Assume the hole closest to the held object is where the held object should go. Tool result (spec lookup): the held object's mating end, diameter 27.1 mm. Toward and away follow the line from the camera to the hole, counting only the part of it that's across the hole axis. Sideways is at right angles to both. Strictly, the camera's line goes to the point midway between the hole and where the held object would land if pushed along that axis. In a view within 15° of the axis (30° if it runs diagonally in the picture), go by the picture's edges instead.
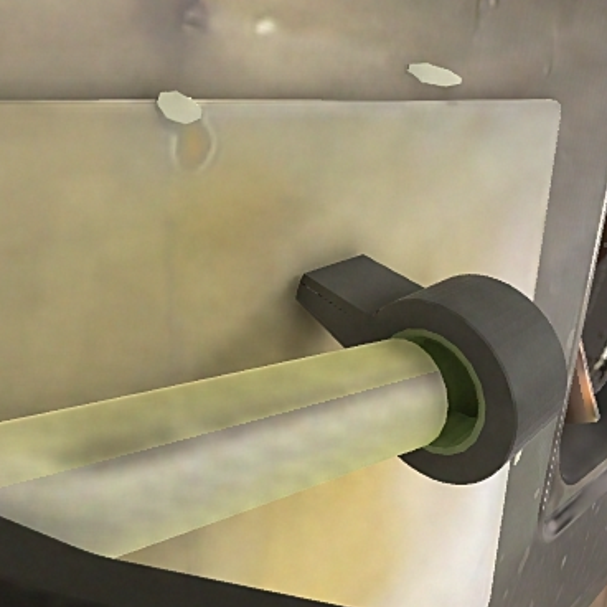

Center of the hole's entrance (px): (427, 391)
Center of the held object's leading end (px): (405, 391)
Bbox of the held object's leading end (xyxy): [365, 338, 449, 446]
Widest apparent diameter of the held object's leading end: 111 px
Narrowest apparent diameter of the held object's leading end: 79 px
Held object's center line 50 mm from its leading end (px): (256, 428)
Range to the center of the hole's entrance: 19.0 cm
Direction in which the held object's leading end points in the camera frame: [0.75, 0.08, 0.66]
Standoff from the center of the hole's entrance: 2.6 mm
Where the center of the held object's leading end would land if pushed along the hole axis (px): (410, 388)
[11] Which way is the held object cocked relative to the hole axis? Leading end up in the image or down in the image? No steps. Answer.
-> Down
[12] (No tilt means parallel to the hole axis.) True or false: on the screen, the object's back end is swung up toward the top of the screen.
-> True
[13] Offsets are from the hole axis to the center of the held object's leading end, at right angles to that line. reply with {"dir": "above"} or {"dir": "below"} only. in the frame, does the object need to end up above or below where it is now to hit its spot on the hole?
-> {"dir": "below"}
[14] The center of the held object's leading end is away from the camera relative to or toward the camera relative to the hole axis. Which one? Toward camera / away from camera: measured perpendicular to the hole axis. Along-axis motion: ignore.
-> Away
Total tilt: 10°
